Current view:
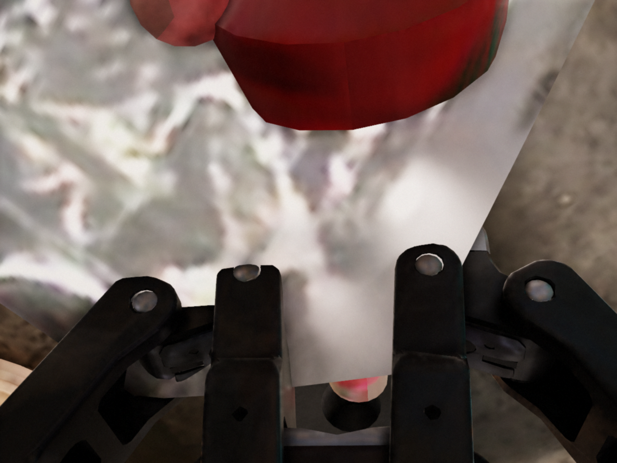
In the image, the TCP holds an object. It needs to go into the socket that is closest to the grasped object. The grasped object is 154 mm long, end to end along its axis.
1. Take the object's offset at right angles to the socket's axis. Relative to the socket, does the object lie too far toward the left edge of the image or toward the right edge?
It lies too far toward the right edge.
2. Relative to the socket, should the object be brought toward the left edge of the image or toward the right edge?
It should be brought toward the left edge.
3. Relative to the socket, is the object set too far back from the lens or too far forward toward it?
Too far forward toward the lens, 7 mm.
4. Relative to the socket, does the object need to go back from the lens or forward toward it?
Back from the lens, 7 mm.
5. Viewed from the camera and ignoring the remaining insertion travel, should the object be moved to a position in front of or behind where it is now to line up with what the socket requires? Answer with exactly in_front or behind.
behind
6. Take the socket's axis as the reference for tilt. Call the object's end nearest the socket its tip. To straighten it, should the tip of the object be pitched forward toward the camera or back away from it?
The tip should be pitched back away from the camera.
